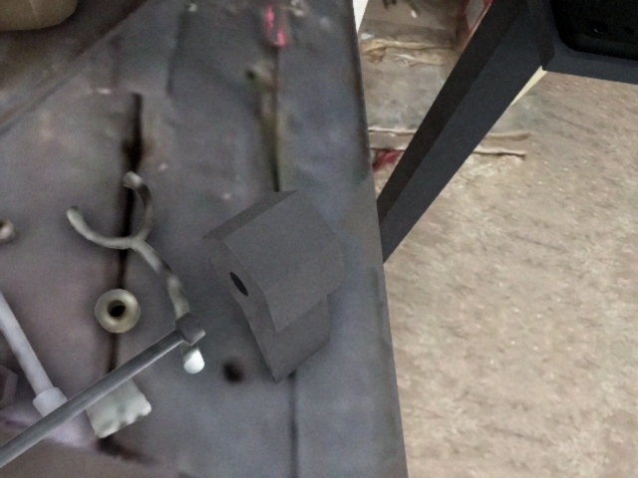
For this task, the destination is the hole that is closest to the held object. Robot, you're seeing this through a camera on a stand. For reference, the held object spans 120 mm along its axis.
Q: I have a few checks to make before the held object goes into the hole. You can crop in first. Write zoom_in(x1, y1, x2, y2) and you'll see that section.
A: zoom_in(80, 210, 290, 420)
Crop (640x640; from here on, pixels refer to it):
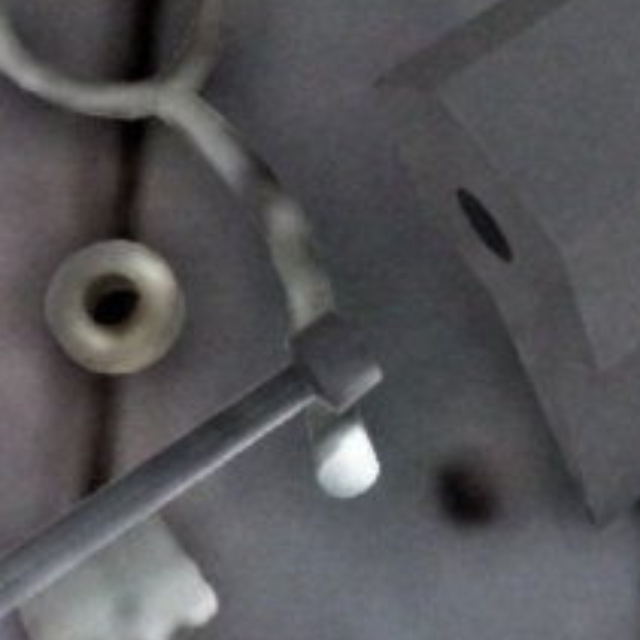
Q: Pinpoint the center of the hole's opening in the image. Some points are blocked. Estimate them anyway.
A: [483, 224]
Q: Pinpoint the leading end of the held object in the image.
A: [355, 342]
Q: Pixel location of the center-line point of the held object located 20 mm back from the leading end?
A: [140, 492]
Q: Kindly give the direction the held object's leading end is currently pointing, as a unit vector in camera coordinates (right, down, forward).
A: [0.74, -0.52, 0.44]
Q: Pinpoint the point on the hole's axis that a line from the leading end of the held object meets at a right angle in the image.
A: [332, 330]
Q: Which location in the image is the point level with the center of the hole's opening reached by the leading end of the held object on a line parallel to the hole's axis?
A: [513, 231]
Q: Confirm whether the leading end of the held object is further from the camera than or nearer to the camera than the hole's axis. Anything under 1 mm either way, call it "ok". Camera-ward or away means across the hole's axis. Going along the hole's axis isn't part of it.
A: nearer
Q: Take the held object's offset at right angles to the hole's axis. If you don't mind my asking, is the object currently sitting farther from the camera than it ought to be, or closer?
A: closer
